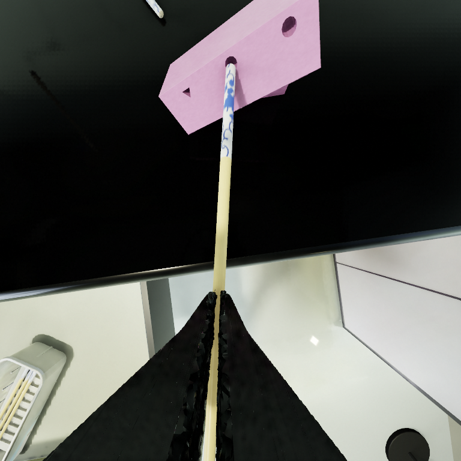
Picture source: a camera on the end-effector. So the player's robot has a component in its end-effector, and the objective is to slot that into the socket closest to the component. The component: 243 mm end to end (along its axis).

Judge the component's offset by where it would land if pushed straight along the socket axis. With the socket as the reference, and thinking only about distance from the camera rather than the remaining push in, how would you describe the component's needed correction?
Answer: Closer to the camera

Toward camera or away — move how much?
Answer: 1.9 mm toward the camera.

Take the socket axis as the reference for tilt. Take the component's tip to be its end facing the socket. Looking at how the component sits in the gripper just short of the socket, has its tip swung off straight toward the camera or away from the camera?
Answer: Its tip has swung 13° toward the camera.

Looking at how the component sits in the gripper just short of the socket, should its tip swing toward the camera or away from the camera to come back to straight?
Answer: Its tip should swing 13° away from the camera.

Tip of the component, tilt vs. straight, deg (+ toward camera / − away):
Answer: 13°
